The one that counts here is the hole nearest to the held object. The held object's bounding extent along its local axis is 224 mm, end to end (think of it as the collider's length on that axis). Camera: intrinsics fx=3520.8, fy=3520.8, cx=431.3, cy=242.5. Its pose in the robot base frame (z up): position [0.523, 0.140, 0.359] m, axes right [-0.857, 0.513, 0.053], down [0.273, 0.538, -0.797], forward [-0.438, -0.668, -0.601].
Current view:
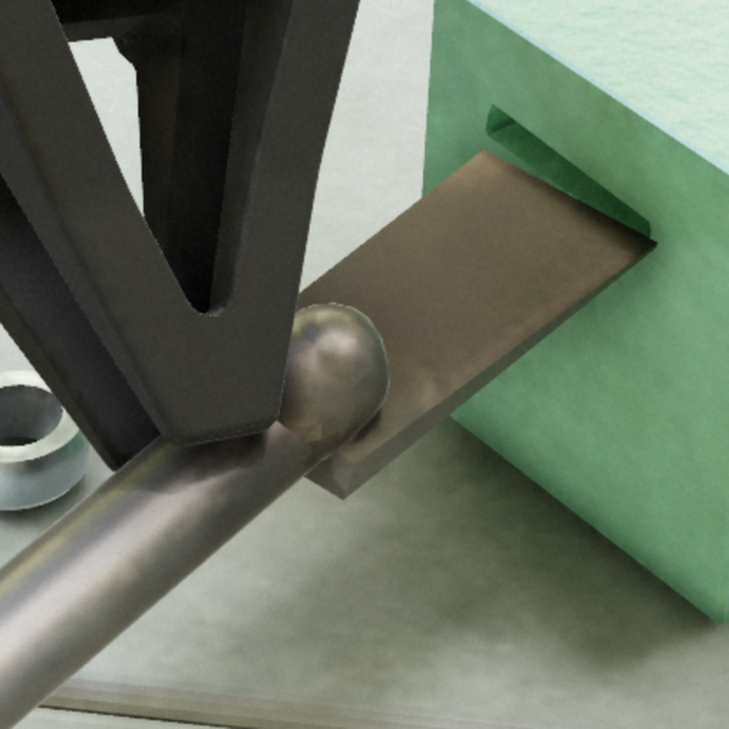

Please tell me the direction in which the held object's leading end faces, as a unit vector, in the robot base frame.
[-0.94, -0.32, 0.13]
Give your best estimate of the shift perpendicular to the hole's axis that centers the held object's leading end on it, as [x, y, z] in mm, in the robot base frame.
[0.7, -3.8, 0.4]
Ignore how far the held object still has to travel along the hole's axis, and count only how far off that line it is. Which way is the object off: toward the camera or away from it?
Toward the camera, 2 mm.
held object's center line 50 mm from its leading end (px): [326, 399]
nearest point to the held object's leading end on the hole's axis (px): [550, 181]
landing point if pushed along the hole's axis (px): [586, 189]
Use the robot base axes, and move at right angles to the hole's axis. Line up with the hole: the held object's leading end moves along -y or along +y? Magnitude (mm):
-y, 4 mm
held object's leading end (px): [569, 197]
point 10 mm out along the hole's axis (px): [513, 198]
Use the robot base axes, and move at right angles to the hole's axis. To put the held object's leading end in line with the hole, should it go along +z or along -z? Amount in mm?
0 mm
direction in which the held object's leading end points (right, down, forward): [0.65, -0.53, 0.55]
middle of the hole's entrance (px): [567, 173]
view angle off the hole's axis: 54°
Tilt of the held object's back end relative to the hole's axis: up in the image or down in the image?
down
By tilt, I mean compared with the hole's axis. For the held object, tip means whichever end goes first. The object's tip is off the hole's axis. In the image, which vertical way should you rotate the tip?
Down
